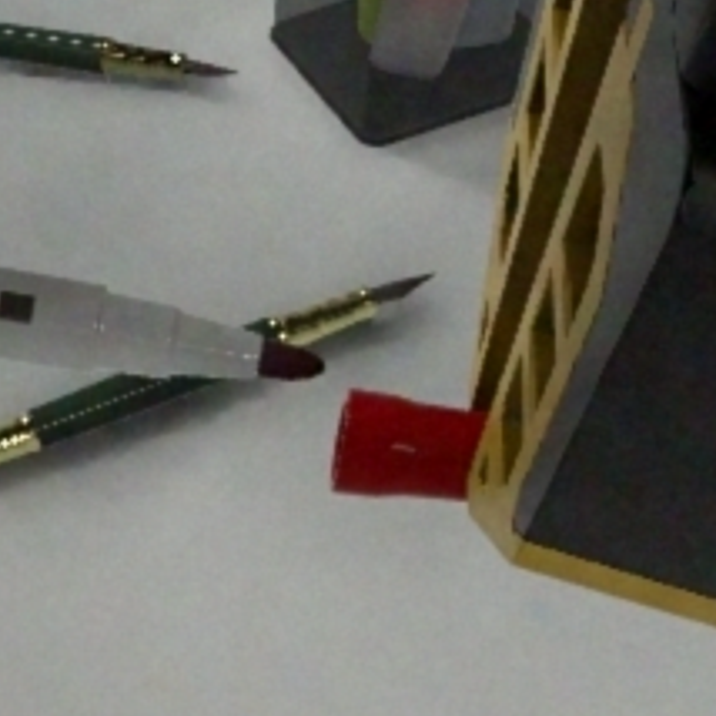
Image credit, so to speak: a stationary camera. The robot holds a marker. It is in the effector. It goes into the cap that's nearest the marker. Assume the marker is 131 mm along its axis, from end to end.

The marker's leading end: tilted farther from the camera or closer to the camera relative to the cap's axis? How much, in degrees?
5.2° farther

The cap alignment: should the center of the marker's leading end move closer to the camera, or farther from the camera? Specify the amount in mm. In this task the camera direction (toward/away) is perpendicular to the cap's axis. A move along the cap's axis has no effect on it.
Unclear from this view: somewhere between 10.0 mm closer and 14.0 mm farther. A closer look or another angle would help.

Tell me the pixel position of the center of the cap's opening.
[338, 440]

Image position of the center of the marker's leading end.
[324, 368]

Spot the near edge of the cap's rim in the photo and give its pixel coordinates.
[341, 442]

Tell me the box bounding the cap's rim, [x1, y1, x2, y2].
[331, 400, 346, 480]

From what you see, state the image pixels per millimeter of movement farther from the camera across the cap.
0.6

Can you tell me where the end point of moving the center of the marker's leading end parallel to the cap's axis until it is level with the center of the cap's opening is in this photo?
[352, 371]

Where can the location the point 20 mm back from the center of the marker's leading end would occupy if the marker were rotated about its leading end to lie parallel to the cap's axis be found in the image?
[170, 350]

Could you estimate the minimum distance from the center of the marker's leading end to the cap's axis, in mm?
9.4
